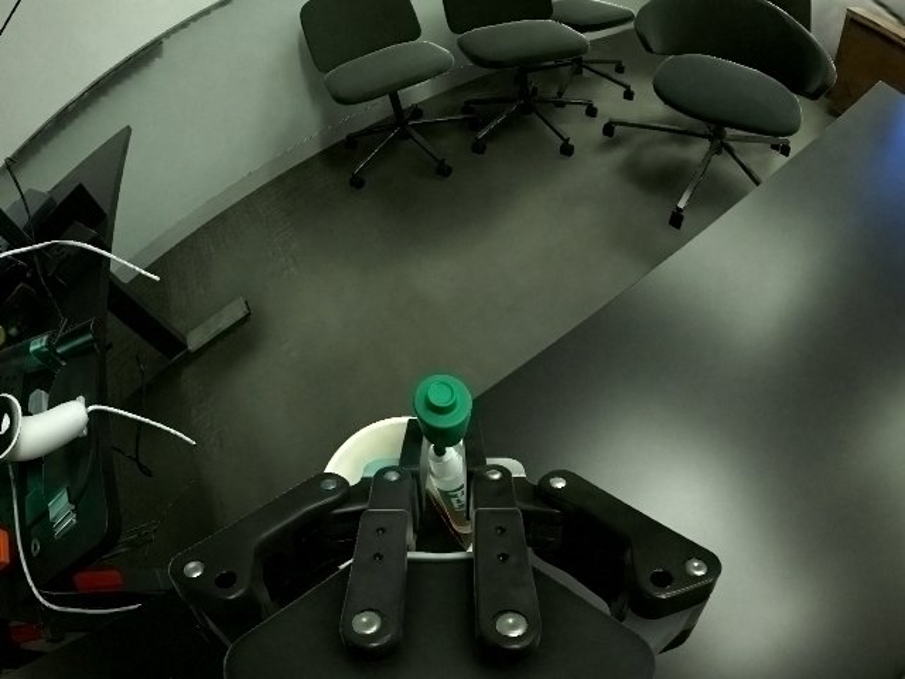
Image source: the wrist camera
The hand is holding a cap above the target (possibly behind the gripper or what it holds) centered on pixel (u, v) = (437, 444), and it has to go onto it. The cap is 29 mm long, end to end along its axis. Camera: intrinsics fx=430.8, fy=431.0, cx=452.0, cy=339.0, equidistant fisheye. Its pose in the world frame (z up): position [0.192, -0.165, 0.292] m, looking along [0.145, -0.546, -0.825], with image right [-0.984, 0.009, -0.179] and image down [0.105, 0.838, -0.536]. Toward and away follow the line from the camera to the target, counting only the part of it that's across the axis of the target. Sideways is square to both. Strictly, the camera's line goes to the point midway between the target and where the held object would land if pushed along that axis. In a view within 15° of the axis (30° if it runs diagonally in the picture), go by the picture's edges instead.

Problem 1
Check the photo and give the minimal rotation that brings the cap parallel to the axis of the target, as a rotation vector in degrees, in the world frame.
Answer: [-1, 10, 0]
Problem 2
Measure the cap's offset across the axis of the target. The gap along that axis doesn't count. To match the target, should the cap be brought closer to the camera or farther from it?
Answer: Farther
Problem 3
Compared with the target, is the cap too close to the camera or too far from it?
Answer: Too close
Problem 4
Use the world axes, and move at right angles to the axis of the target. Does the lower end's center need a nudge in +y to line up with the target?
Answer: No
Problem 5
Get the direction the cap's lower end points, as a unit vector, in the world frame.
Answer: [0.17, 0.01, -0.99]
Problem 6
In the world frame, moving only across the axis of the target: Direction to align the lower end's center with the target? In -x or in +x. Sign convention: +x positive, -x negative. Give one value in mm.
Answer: 8.1
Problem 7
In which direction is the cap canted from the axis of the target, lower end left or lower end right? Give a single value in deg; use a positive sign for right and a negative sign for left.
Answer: -9
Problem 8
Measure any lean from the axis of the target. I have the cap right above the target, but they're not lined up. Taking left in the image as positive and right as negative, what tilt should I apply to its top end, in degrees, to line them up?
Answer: 9°
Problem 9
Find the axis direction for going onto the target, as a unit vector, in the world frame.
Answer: [0.00, 0.00, -1.00]
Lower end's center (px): [443, 426]
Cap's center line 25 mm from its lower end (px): [441, 396]
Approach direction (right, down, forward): [0.18, 0.54, 0.83]
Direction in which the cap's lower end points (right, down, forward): [0.01, 0.56, 0.83]
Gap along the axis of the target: 27.3 mm
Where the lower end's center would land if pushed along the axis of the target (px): [456, 450]
